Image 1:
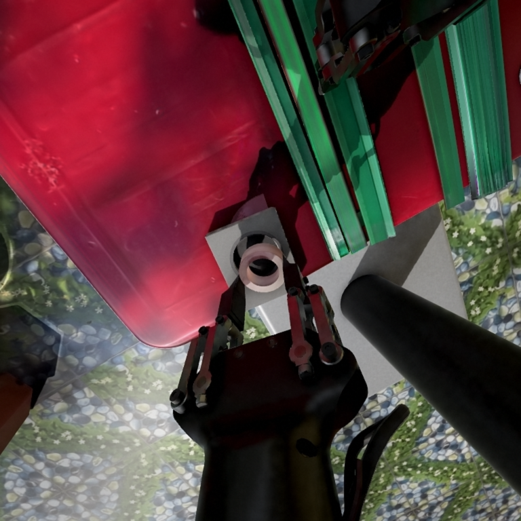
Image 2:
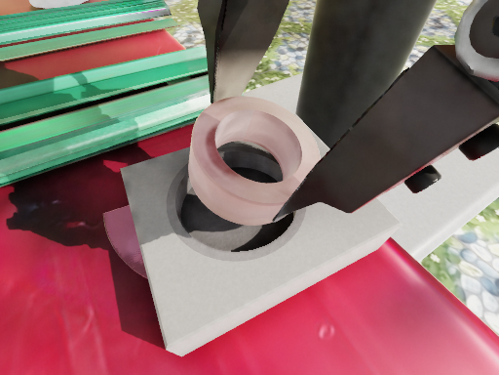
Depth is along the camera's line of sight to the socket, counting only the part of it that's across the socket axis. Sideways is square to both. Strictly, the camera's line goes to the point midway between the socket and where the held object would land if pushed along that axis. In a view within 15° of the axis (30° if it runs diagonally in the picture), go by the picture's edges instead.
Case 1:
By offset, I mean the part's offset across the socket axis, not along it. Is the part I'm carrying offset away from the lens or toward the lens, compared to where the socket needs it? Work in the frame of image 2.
It's offset away from the lens.
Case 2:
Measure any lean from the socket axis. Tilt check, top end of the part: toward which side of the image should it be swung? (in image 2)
Left
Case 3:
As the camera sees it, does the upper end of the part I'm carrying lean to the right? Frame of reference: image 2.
Yes
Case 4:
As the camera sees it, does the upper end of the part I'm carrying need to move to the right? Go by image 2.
No
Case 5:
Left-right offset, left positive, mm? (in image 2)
-4 mm
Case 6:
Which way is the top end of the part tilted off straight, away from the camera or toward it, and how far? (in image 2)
Toward the camera, 8 degrees
